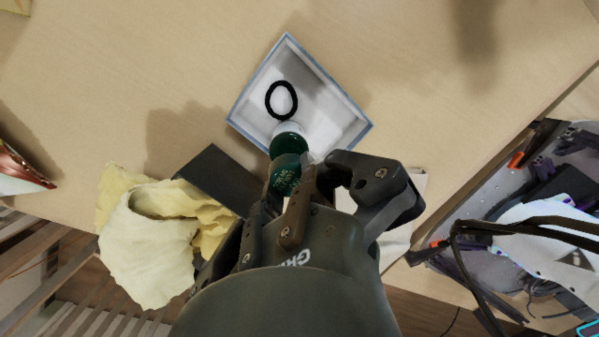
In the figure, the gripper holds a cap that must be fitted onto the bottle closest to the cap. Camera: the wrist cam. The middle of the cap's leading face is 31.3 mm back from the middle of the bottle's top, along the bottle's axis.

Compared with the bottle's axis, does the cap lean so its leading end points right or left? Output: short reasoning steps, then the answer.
Leading end at (288, 170)
10 mm back along its center line: (290, 176)
If it were straight, that would be at (288, 175)
The difference has a component of 1.7 px right
At about 1.08 px/mm, that's 1.7 / 1.08 = 1.6 mm
Its tail end leans asin(1.6 / 10) = 9° that way, so its leading end points left
=> left
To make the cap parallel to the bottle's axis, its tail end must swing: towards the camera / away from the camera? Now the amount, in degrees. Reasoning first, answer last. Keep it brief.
If it were straight, the cap would be seen about 26° from end-on
It's seen about 38° from end-on
Its tail end leans 38 - 26 = 12° away from the camera, so its leading end points towards the camera
=> towards, 12 degrees
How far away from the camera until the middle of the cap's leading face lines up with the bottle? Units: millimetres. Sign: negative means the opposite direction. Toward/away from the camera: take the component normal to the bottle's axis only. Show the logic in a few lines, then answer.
Leading end at (288, 170), bottle at (288, 159)
Gap along the axis ≈ 31.3 mm
Pushed straight on, it lands at (288, 158)
Its miss has a component of 1.5 px towards the camera
Scale that way ≈ 0.82 px/mm
Offset = 1.5 / 0.82 = 1.8 mm
=> +1.8
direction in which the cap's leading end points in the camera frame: [-0.20, -0.58, 0.79]
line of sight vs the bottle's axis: 23 degrees
